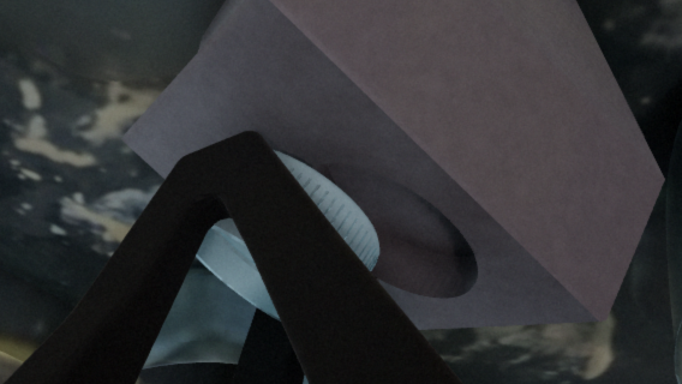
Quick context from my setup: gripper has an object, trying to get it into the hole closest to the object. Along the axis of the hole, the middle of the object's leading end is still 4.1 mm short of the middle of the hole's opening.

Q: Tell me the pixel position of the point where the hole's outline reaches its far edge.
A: (355,265)

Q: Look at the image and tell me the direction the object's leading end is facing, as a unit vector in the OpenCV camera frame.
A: [0.58, -0.73, 0.37]

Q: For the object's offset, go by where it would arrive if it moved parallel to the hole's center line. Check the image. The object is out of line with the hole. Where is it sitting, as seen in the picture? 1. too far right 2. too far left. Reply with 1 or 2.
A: 2

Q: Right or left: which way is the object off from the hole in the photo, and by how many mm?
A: Left, 14 mm

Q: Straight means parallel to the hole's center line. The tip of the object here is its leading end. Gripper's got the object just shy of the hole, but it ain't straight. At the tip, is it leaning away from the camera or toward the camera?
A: Toward

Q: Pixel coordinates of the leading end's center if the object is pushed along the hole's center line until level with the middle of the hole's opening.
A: (317,186)

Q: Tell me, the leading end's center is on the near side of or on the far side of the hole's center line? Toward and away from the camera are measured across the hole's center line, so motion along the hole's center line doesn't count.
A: Near side

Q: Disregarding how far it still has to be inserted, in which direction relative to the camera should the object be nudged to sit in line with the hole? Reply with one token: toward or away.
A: away

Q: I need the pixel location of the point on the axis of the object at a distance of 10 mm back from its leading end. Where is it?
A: (272,249)

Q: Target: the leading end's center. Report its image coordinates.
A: (305,203)

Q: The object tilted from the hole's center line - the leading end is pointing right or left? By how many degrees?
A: 0°

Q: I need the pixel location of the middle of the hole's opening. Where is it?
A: (382,233)

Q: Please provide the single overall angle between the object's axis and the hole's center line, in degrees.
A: 5
